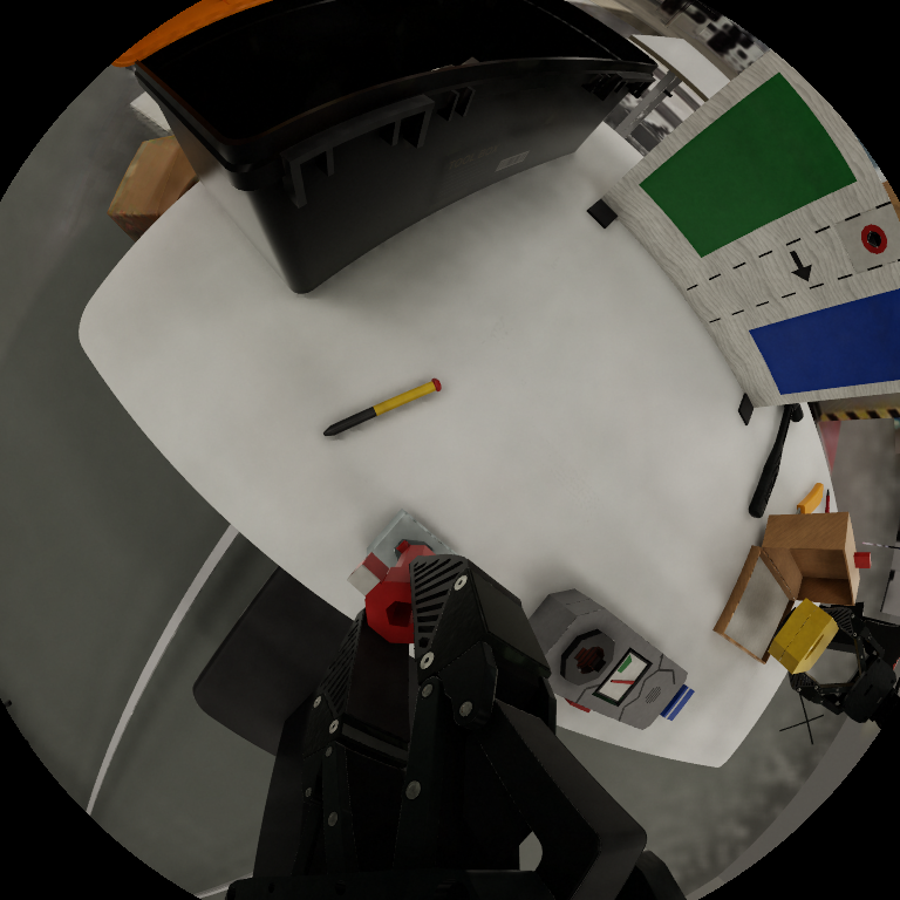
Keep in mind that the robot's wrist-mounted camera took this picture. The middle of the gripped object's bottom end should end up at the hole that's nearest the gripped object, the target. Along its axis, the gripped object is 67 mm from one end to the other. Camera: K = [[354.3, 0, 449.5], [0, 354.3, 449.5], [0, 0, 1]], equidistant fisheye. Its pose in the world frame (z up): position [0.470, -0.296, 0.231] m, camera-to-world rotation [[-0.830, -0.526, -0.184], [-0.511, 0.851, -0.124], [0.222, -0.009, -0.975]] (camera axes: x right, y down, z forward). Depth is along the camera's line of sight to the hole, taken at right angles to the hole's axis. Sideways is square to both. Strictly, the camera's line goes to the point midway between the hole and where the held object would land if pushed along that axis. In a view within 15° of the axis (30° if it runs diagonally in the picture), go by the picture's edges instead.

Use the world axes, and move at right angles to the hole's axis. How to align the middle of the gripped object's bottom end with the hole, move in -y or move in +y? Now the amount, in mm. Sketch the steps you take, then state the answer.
Move right ≈ -1.1 mm, along [-0.58, -0.82, 0.00]
Move away from the camera ≈ 3.3 mm, along [-0.82, 0.58, 0.00]
y: -1.1 × -0.82 + 3.3 × 0.58 = 2.8 mm
Answer: 2.8 mm +y
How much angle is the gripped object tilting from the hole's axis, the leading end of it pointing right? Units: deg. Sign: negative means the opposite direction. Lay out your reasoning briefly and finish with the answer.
Leading end at [419, 559]
50 mm back along its center line: [407, 596]
If it were straight, that would be at [434, 590]
The difference has a component of 27.7 px left
At about 2.18 px/mm, that's 27.7 / 2.18 = 12.7 mm
Its back end leans asin(12.7 / 50) = 15° that way, so its leading end points right
Answer: 15
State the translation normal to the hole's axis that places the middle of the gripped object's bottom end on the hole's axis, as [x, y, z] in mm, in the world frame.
[-2.1, 2.8, 0.0]
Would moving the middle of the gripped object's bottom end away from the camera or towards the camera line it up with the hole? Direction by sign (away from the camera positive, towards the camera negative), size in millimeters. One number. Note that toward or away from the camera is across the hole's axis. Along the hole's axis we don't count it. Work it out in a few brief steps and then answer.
Leading end at [419, 559], hole at [417, 559]
Gap along the axis ≈ 10.9 mm
Pushed straight in, it lands at [416, 554]
Its miss has a component of 5.1 px towards the camera
Scale that way ≈ 1.52 px/mm
Offset = 5.1 / 1.52 = 3.4 mm
Answer: 3.4
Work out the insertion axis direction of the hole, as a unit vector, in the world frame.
[0.00, 0.00, -1.00]
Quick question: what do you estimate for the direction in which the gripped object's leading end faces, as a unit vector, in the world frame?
[-0.18, -0.18, -0.97]
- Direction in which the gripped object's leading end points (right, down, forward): [0.03, -0.05, 1.00]
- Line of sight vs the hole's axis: 19 deg
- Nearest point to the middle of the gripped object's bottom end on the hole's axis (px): [420, 565]
